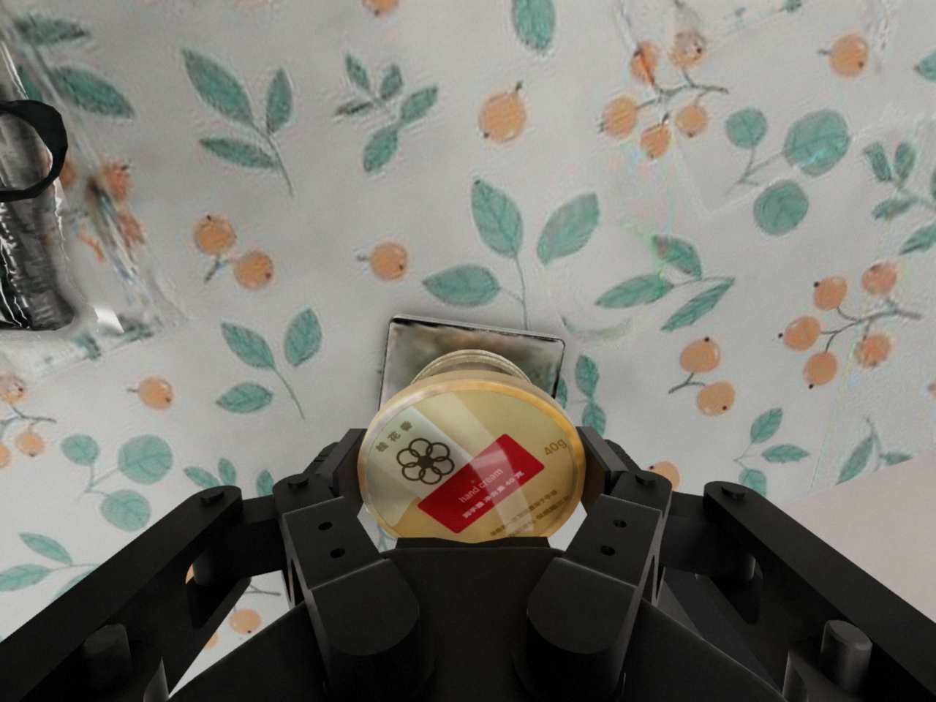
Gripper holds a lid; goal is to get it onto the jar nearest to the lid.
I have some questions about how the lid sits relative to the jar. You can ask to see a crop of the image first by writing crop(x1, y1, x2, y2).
crop(220, 212, 710, 702)
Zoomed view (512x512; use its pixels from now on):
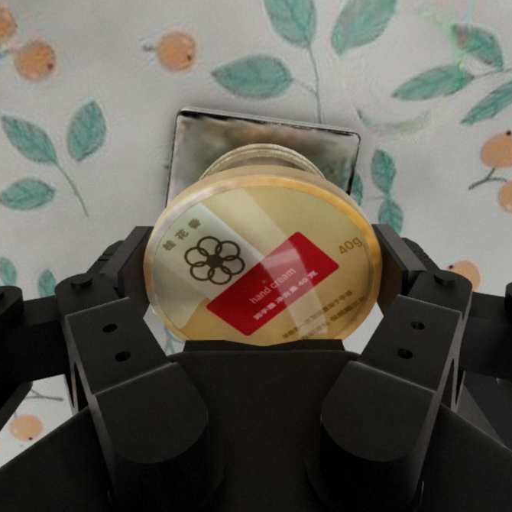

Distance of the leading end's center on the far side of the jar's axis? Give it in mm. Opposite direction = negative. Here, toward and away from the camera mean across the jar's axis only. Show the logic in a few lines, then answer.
Leading end at [262, 266], jar at [263, 224]
Gap along the axis ≈ 63.7 mm
Pushed straight on, it lands at [260, 206]
Its miss has a component of 18.2 px towards the camera
Scale that way ≈ 2.0 px/mm
Offset = 18.2 / 2.0 = 9.1 mm
So: -9.1

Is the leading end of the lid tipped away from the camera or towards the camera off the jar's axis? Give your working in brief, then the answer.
Leading end at [262, 266]
10 mm back along its center line: [263, 288]
If it were straight, that would be at [263, 281]
The difference has a component of 7.7 px away from the camera
At about 3.07 px/mm, that's 7.7 / 3.07 = 2.5 mm
Its tail end leans asin(2.5 / 10) = 14° that way, so its leading end points towards the camera
So: Towards
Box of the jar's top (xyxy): [188, 151, 337, 294]
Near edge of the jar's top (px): [260, 150]
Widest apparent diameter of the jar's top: 149 px
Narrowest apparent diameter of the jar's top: 141 px
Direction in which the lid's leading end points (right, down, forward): [0.00, -0.41, 0.91]
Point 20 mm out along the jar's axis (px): [263, 240]
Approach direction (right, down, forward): [-0.01, -0.16, 0.99]
